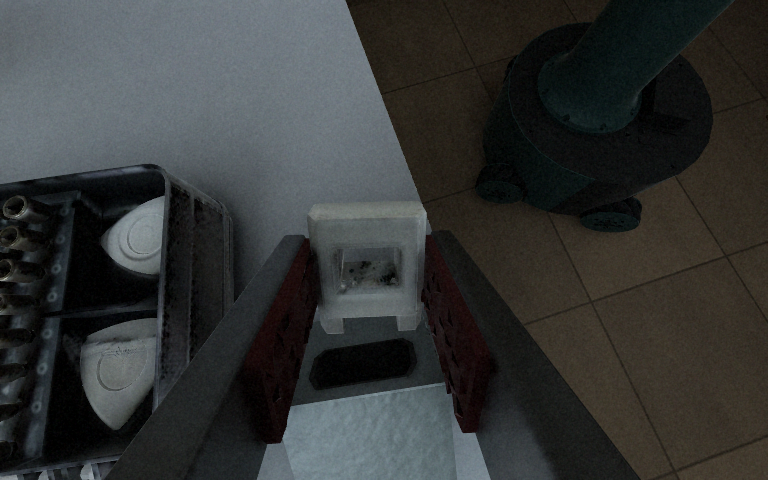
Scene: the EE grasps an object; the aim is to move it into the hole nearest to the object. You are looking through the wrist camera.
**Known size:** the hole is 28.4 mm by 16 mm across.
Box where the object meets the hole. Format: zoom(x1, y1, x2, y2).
zoom(290, 190, 550, 450)
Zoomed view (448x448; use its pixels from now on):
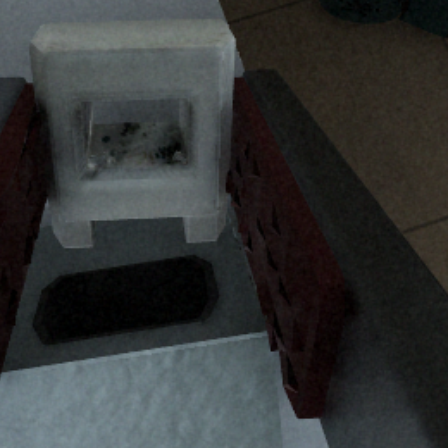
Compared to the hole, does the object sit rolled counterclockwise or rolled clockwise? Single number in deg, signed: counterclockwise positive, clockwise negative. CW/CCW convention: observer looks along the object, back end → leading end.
-1
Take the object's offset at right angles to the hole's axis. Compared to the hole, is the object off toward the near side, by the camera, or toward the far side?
Toward the near side, 2.1 mm.
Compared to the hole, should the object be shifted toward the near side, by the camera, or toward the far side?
Toward the far side, 2.1 mm.
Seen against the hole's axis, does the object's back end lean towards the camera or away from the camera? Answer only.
towards
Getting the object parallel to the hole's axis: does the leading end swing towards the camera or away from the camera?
towards
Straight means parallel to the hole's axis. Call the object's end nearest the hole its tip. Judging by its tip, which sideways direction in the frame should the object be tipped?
Right
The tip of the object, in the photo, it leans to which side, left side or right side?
left
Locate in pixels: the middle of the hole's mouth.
(126, 295)
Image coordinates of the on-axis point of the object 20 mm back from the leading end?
(135, 117)
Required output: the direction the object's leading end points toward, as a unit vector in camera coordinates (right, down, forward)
[0.02, 0.92, 0.39]
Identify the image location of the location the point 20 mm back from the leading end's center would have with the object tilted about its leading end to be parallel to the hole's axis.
(120, 111)
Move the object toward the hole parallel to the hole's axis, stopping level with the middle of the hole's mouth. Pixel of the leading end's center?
(152, 298)
